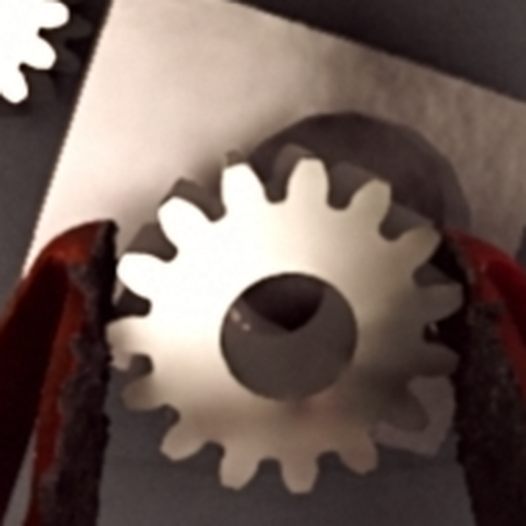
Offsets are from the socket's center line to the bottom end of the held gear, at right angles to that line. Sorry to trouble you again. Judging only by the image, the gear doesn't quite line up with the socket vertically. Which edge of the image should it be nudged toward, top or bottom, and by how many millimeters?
Top, 4.1 mm
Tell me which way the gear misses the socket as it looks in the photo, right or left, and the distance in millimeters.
Left, 12.9 millimeters
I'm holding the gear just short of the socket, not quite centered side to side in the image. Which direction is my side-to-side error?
Leftward.
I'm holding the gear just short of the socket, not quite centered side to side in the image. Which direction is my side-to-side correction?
Rightward.
